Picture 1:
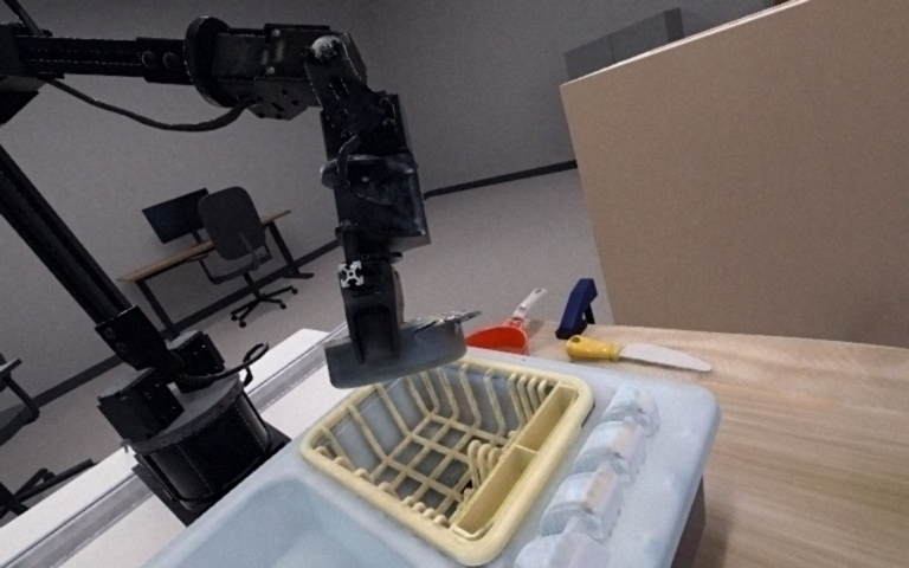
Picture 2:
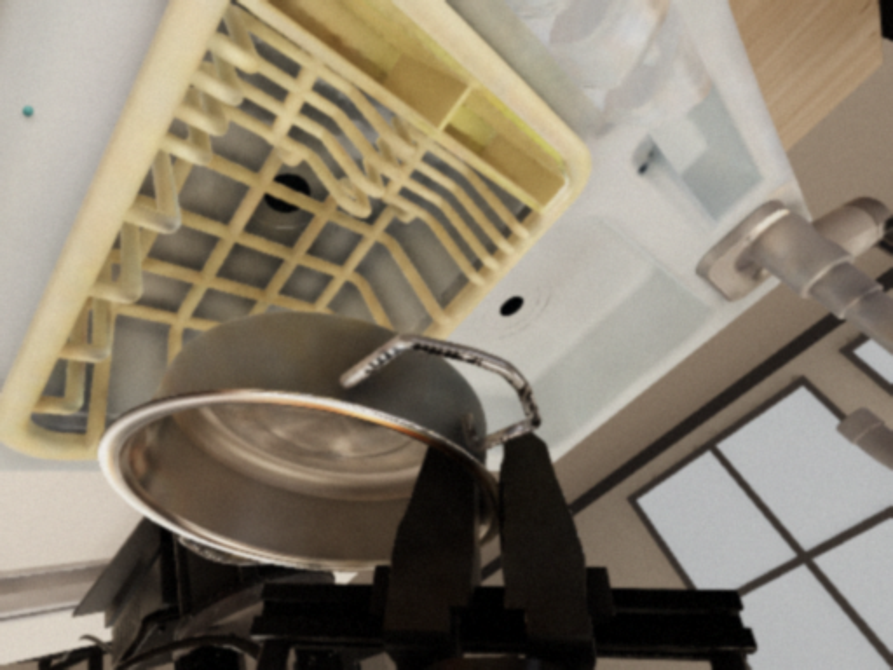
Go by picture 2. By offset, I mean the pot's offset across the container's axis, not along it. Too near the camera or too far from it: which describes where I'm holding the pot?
Too far from it.

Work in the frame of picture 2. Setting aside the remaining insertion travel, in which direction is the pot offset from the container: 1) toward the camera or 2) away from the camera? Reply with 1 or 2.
2

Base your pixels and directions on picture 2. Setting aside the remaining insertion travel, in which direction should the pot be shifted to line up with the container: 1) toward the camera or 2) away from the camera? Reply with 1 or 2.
1

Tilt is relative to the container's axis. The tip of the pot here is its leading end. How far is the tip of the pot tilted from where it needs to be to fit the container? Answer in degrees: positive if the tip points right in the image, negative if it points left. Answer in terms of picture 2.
+27°

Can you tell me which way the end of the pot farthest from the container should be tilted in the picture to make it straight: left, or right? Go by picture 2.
Right

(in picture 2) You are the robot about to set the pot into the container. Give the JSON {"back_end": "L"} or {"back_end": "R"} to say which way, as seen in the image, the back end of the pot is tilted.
{"back_end": "L"}

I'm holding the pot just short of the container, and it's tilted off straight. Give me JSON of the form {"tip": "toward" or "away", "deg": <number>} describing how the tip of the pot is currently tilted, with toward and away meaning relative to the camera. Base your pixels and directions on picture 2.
{"tip": "away", "deg": 5}

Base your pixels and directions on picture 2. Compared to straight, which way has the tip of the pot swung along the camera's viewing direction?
Away from the camera

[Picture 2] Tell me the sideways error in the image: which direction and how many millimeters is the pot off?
Left, 4.1 mm

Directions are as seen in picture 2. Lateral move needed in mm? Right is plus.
4.1 mm
